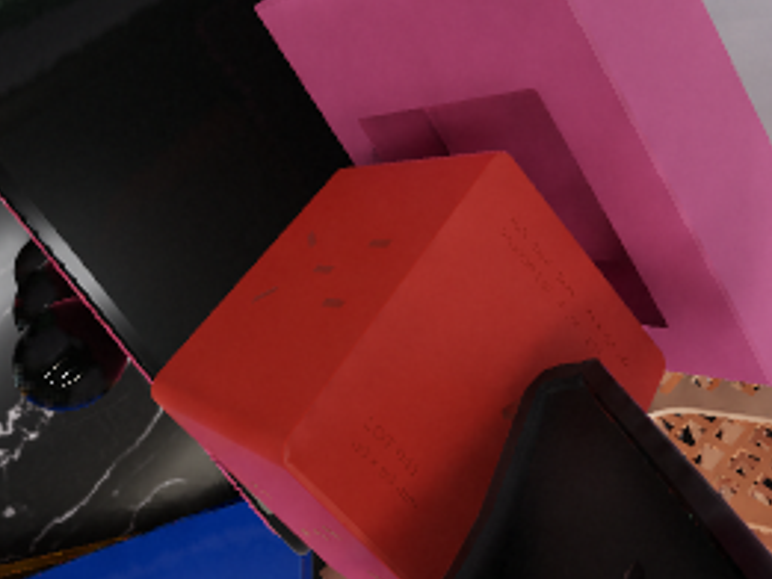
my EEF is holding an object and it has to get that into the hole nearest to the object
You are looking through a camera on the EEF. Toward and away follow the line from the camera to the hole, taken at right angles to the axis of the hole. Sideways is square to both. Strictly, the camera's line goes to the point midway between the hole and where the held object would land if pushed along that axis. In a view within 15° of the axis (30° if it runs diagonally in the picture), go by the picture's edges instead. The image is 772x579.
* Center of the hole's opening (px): x=501, y=215
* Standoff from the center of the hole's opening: 8.7 mm
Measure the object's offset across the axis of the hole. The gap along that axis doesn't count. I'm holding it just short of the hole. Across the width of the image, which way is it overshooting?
To the right.
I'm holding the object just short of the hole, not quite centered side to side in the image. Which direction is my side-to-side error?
Rightward.
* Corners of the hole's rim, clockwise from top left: x=356, y=119, x=535, y=87, x=670, y=328, x=476, y=309
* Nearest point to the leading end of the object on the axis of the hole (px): x=480, y=242
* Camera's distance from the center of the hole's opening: 18.2 cm
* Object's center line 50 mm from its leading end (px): x=351, y=471
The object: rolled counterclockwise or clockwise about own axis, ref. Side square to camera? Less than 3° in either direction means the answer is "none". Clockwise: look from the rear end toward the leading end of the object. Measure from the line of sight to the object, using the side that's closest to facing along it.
Clockwise
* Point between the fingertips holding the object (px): x=649, y=413
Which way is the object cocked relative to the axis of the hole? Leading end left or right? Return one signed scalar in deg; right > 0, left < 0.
-3.4
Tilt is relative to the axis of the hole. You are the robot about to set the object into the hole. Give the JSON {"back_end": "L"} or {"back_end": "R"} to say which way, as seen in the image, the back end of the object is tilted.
{"back_end": "R"}
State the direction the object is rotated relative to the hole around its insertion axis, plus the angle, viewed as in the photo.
counterclockwise, 3.0°
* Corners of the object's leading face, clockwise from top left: x=345, y=163, x=505, y=144, x=670, y=359, x=487, y=330
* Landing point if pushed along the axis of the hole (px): x=515, y=226
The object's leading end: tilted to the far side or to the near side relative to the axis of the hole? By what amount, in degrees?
Near side, 6.4°
